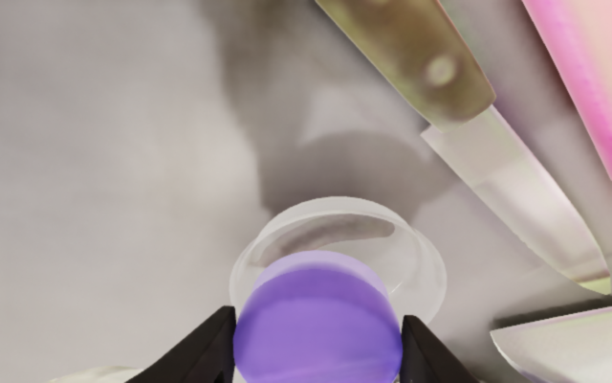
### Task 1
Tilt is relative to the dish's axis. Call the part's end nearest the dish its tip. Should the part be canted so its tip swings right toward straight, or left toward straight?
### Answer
Left
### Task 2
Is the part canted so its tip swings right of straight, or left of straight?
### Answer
Right
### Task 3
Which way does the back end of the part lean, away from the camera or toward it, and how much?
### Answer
Toward the camera, 8 degrees.
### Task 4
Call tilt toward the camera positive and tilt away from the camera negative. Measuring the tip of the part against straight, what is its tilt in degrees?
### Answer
-8°
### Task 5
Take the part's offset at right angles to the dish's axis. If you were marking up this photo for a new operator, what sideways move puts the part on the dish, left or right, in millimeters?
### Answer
Right, 5.2 mm
